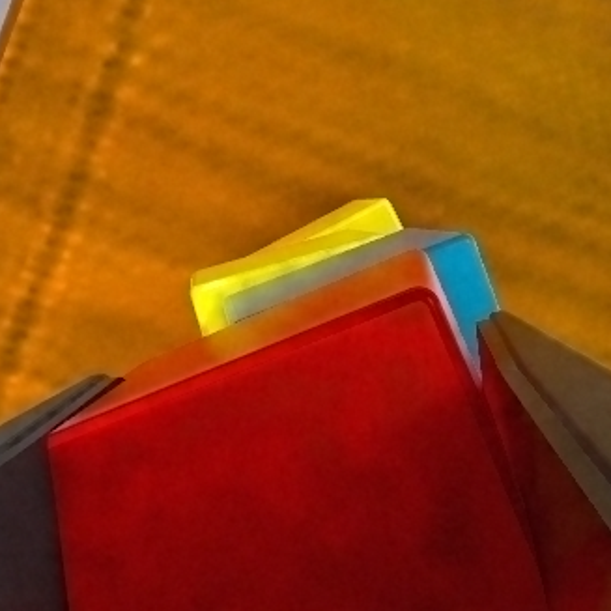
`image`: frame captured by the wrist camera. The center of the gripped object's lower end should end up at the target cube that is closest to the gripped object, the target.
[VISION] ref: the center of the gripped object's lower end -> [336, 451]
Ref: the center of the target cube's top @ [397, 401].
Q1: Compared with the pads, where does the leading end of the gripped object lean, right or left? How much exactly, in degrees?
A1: 0°
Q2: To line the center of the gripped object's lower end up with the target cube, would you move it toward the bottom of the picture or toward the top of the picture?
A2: Up
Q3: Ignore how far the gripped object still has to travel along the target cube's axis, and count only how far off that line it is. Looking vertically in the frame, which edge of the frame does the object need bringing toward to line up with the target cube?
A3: The top edge
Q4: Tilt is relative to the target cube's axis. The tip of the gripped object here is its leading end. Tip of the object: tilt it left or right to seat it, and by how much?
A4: Left by 13°
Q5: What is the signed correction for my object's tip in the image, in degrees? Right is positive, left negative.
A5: -13°
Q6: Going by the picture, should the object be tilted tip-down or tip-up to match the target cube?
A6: tip-down
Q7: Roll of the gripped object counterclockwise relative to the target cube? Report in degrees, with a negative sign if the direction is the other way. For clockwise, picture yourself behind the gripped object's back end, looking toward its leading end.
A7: 2
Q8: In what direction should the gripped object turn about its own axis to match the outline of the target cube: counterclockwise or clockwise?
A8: Clockwise
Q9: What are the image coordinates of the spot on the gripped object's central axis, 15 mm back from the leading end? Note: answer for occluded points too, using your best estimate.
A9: [323, 512]
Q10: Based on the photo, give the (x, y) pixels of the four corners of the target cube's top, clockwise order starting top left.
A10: [226, 324], [471, 228], [562, 476], [321, 581]
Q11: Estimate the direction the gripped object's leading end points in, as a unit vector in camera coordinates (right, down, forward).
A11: [0.09, 0.00, 1.00]
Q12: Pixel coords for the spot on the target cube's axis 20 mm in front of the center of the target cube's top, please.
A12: [448, 449]
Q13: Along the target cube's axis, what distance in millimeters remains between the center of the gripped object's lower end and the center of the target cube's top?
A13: 13.7 mm
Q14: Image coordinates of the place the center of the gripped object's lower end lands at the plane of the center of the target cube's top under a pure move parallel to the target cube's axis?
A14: [316, 418]
